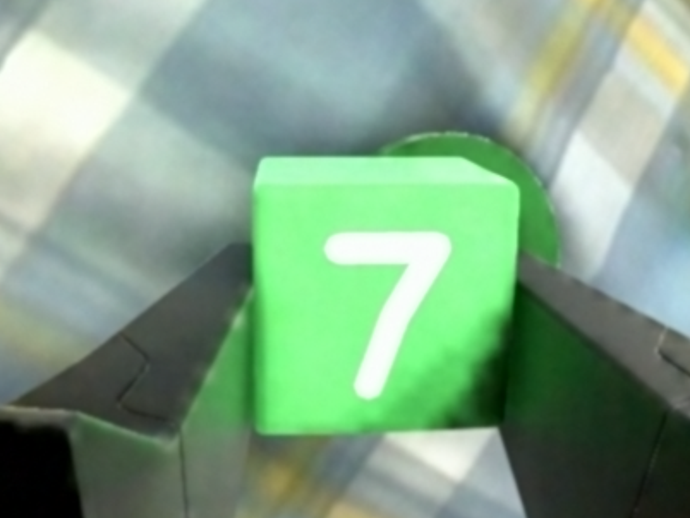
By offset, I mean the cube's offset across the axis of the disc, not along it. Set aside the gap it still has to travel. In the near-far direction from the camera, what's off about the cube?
It's too near the camera.
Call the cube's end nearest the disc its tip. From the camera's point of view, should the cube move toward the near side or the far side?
Toward the far side.
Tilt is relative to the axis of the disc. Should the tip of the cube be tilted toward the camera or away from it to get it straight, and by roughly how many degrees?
Toward the camera, 13°
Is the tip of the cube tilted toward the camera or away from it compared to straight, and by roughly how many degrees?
Away from the camera, 13°
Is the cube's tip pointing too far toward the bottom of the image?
No
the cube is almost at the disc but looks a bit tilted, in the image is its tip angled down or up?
its tip is angled up.
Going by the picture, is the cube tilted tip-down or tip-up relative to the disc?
tip-up
